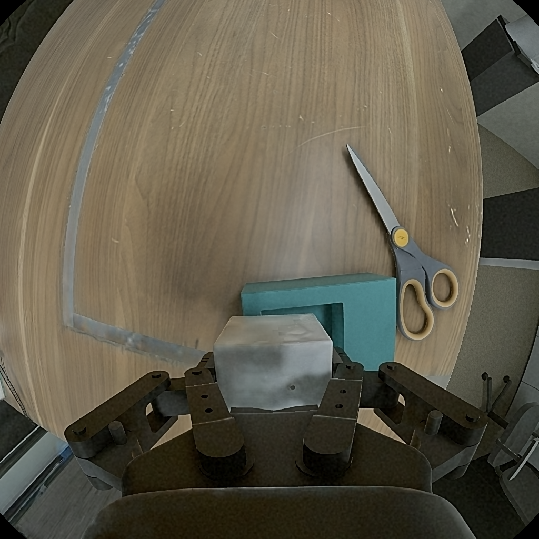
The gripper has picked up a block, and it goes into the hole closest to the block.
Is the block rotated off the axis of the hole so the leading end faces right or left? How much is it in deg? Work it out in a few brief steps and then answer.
Leading end at (273, 353)
50 mm back along its center line: (274, 392)
If it were straight, that would be at (278, 392)
The difference has a component of 3.9 px left
At about 2.07 px/mm, that's 3.9 / 2.07 = 1.9 mm
Its tail end leans asin(1.9 / 50) = 2° that way, so its leading end points right
Answer: Right, 2°

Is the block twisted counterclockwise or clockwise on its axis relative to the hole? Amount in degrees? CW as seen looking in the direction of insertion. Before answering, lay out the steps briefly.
Across its leading end, its midline runs from (233, 354) to (314, 351)
Matched to the hole, that would run from (233, 355) to (313, 349)
So it's rolled about 2° clockwise
Answer: Clockwise, 2°

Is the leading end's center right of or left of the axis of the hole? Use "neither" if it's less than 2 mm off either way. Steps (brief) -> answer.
Leading end at (273, 353), hole at (304, 346)
Gap along the axis ≈ 7.4 mm
Pushed straight in, it lands at (273, 349)
Its miss has a component of 31.1 px left
Scale that way ≈ 1.44 px/mm
Offset = 31.1 / 1.44 = 21.6 mm
Answer: Left
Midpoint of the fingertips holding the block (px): (274, 359)
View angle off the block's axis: 23°
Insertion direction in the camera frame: [-0.03, -0.07, 1.00]
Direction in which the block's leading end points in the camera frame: [0.01, -0.07, 1.00]
